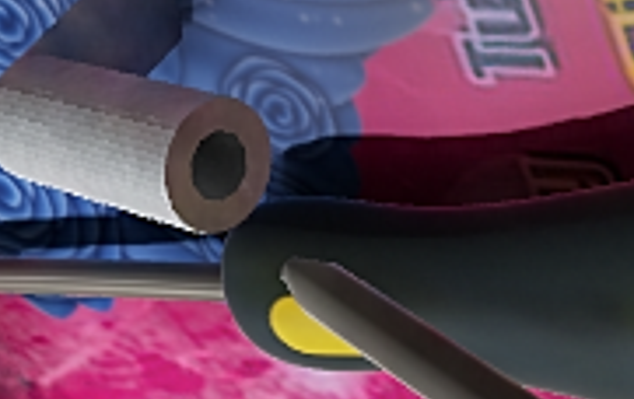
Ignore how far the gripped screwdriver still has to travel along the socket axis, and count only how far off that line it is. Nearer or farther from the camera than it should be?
nearer
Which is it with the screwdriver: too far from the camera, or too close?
Too close to the camera, 1 mm.
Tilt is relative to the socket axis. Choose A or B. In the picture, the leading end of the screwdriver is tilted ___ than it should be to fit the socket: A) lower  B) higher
B
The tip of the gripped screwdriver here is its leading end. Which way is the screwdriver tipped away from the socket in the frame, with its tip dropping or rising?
rising
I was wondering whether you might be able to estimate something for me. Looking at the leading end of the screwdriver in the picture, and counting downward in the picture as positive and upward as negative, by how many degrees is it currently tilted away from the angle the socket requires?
-9°
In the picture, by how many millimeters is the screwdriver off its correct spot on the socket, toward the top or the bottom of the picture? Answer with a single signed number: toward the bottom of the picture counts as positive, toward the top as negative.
+9 mm
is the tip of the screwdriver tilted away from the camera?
yes
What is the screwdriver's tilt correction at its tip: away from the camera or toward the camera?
The tip needs 10° toward the camera.
